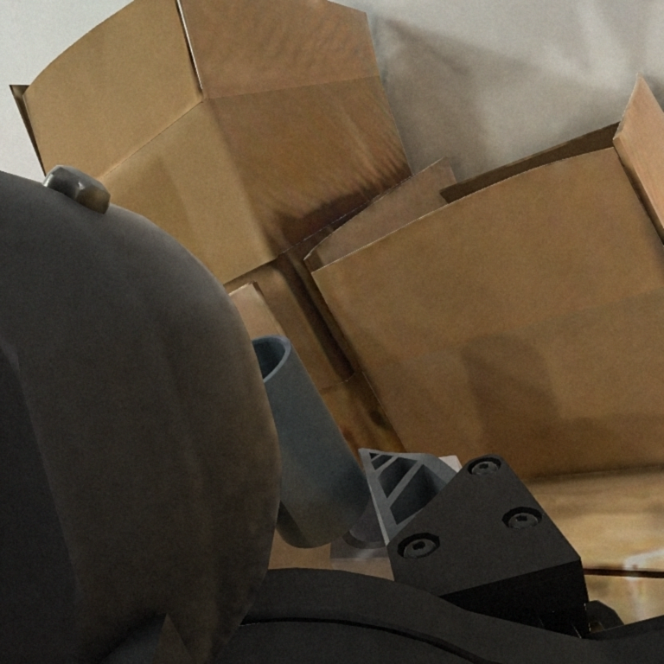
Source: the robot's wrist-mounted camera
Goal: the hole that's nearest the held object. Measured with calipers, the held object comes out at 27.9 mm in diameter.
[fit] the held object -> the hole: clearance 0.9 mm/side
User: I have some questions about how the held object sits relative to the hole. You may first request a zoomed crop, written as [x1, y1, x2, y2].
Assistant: [160, 344, 480, 664]
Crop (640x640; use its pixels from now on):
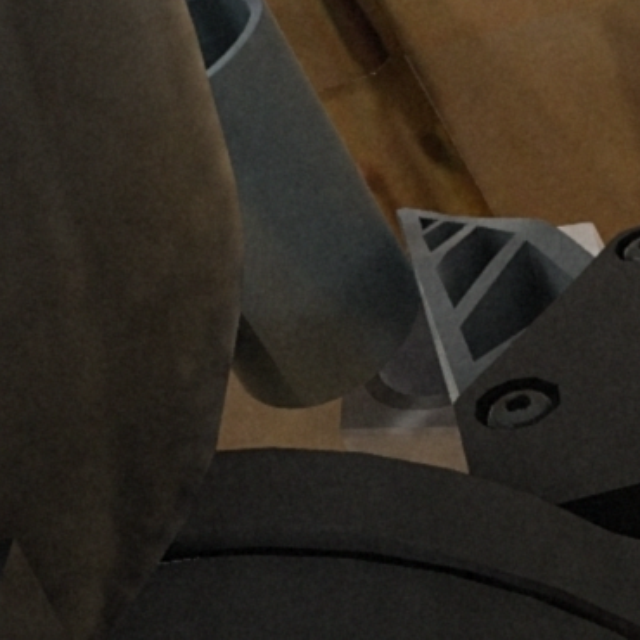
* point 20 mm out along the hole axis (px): [406, 204]
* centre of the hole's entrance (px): [470, 320]
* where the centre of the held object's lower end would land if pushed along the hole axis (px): [366, 389]
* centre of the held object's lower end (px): [326, 323]
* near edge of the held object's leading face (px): [358, 389]
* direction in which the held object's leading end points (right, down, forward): [0.41, 0.81, 0.42]
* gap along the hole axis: 11.6 mm
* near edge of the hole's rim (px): [505, 368]

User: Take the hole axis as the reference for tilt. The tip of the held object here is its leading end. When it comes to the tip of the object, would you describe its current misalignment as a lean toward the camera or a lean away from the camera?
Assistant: Away

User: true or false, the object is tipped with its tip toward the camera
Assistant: false
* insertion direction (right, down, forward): [0.47, 0.86, 0.19]
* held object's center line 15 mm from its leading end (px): [279, 245]
